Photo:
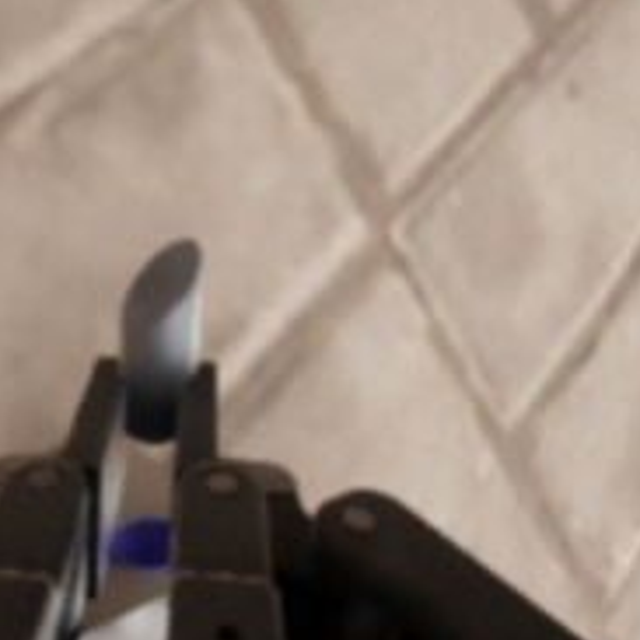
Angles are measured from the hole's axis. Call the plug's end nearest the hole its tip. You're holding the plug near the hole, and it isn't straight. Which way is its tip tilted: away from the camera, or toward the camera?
away
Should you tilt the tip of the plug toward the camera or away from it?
toward
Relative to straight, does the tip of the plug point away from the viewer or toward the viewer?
away
